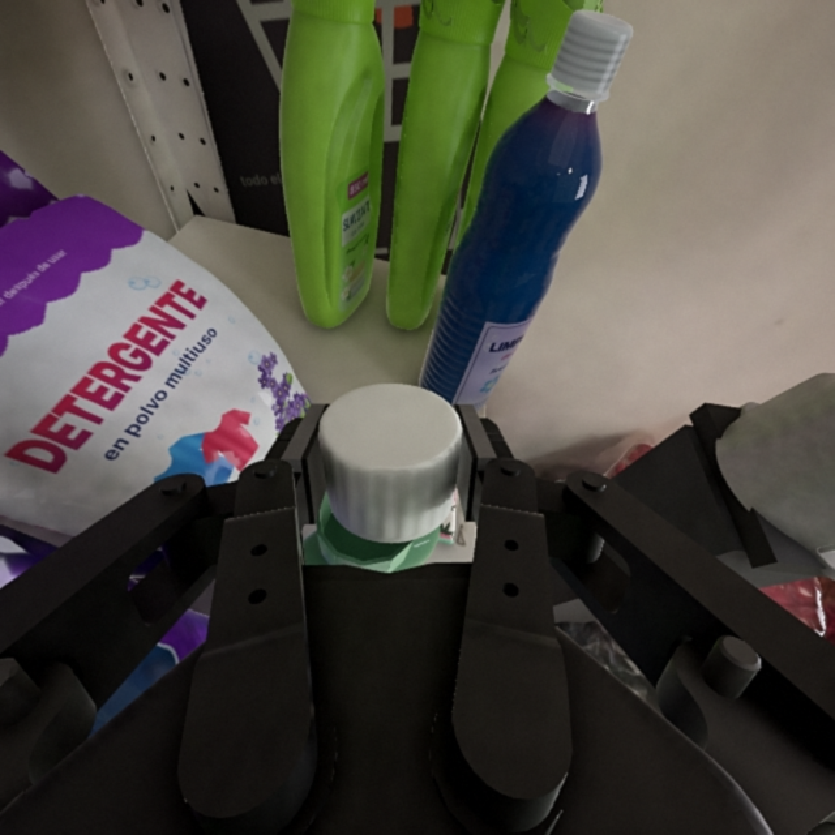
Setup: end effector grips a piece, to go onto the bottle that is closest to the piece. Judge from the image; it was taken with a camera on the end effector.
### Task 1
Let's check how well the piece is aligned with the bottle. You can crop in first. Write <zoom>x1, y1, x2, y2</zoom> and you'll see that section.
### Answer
<zoom>240, 370, 500, 630</zoom>
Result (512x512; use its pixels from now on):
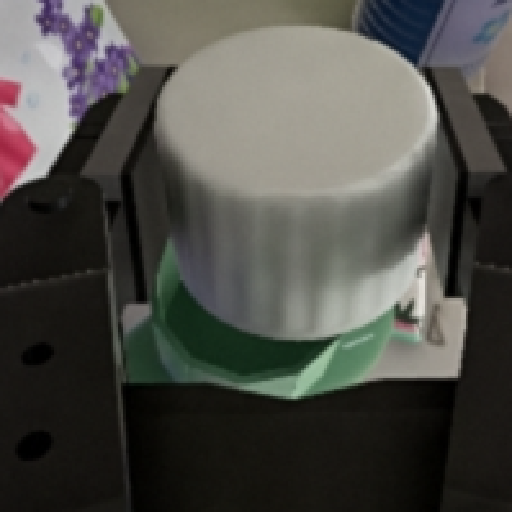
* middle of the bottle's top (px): [253, 274]
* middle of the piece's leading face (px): [299, 237]
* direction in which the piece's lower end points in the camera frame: [-0.04, 0.77, 0.64]
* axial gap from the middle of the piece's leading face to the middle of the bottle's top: 6.2 mm
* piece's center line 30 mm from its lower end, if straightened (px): [319, 156]
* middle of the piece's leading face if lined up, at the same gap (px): [255, 262]
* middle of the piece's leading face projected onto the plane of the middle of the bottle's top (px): [296, 250]
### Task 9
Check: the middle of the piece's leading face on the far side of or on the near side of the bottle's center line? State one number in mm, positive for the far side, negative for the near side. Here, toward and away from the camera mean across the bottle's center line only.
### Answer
5.8
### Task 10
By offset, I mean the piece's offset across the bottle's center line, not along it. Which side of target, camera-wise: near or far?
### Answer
Far.
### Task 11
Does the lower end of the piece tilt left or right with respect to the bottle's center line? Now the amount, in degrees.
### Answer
right, 8 deg
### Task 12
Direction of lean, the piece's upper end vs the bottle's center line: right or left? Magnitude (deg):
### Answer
left, 8 deg
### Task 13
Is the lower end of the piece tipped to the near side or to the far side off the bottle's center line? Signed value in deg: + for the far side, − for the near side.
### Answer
-16
